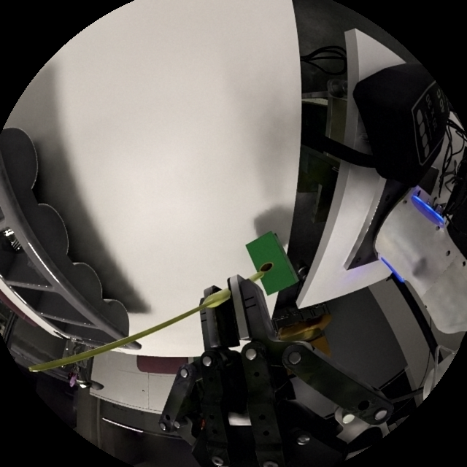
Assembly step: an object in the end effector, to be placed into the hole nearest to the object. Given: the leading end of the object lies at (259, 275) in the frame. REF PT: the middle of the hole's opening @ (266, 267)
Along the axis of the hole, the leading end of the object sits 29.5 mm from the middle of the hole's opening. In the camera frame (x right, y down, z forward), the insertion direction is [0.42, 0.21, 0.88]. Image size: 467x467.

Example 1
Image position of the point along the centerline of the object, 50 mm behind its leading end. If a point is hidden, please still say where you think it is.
(244, 283)
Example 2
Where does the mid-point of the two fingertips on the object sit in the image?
(228, 287)
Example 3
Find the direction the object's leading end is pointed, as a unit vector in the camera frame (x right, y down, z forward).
[0.37, 0.09, 0.92]
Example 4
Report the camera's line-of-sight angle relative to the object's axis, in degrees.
15 degrees
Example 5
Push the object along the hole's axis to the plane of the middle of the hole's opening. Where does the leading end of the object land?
(266, 274)
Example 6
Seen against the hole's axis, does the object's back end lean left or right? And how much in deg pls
right, 3 degrees
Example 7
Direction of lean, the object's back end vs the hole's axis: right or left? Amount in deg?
right, 3 degrees
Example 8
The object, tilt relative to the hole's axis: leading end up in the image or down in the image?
up
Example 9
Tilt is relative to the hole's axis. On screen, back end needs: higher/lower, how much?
Higher, 7°
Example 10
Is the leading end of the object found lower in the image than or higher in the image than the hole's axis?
lower
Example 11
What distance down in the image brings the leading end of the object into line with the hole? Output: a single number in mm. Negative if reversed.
-9
